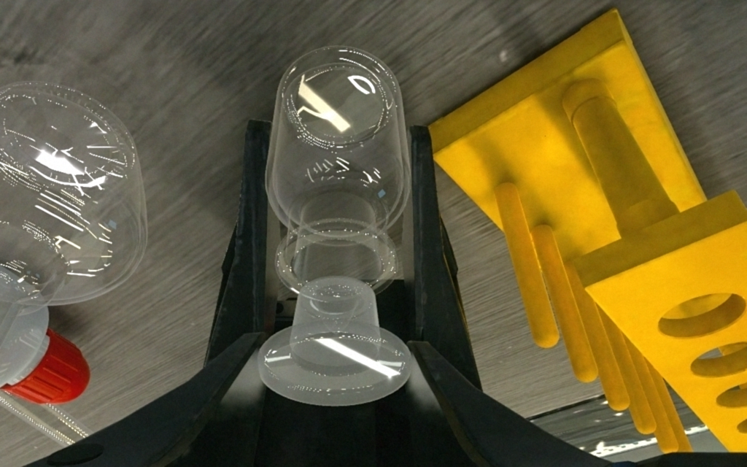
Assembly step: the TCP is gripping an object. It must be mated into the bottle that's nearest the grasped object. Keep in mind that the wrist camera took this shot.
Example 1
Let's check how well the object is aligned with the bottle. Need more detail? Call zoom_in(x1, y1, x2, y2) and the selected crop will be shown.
zoom_in(230, 200, 460, 430)
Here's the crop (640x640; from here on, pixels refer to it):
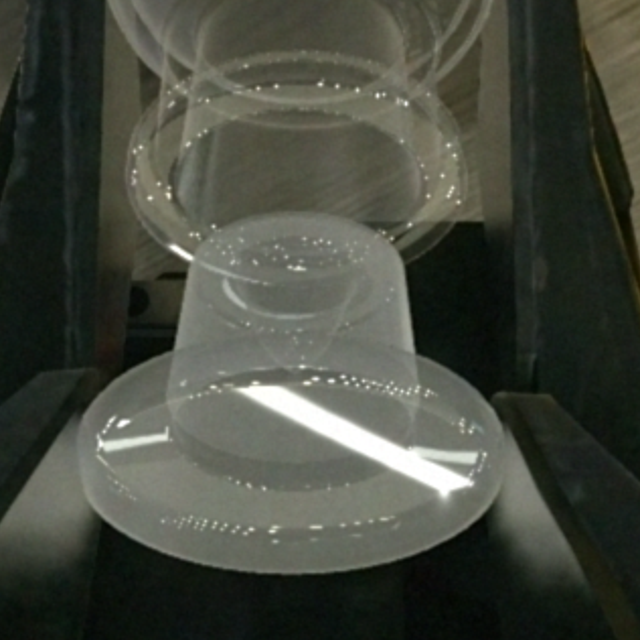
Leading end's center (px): (297, 276)
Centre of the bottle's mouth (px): (297, 194)
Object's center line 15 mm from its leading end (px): (293, 410)
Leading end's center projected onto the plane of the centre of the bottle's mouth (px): (297, 245)

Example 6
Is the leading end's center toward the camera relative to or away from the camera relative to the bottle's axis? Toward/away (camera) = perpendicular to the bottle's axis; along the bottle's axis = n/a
Away

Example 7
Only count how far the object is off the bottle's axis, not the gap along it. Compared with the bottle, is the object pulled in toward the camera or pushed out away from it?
Pushed out

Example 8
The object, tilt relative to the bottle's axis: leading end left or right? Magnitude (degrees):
1 deg right
